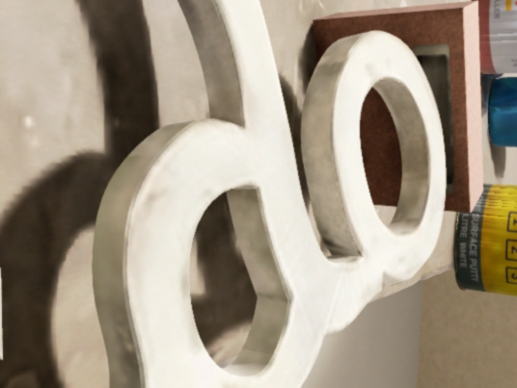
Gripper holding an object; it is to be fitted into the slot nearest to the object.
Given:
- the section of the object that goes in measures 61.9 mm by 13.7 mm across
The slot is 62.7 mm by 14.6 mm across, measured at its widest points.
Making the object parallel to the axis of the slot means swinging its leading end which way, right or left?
Left

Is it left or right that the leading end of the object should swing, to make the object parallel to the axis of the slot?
Left

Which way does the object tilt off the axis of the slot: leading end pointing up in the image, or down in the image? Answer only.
Up

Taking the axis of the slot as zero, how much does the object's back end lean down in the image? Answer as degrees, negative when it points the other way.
+6

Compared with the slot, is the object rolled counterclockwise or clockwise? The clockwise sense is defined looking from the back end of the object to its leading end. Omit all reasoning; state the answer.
Counterclockwise

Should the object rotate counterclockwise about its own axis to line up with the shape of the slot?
No

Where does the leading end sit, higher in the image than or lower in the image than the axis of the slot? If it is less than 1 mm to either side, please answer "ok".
Higher

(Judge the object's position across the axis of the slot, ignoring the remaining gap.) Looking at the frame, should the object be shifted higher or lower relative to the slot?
Lower

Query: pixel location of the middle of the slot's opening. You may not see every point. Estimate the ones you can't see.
(434, 121)

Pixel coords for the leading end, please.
(424, 112)

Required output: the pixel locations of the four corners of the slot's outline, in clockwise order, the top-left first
(415, 55), (446, 54), (452, 184), (422, 182)

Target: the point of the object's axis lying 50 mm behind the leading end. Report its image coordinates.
(375, 155)

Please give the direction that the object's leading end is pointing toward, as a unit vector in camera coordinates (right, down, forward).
[0.56, -0.40, 0.72]

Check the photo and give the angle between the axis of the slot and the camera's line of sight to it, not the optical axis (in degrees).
22°

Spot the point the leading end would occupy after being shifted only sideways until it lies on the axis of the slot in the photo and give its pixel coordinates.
(430, 125)

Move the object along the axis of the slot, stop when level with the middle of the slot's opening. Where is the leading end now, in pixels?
(428, 108)

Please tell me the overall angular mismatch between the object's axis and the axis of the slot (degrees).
9°
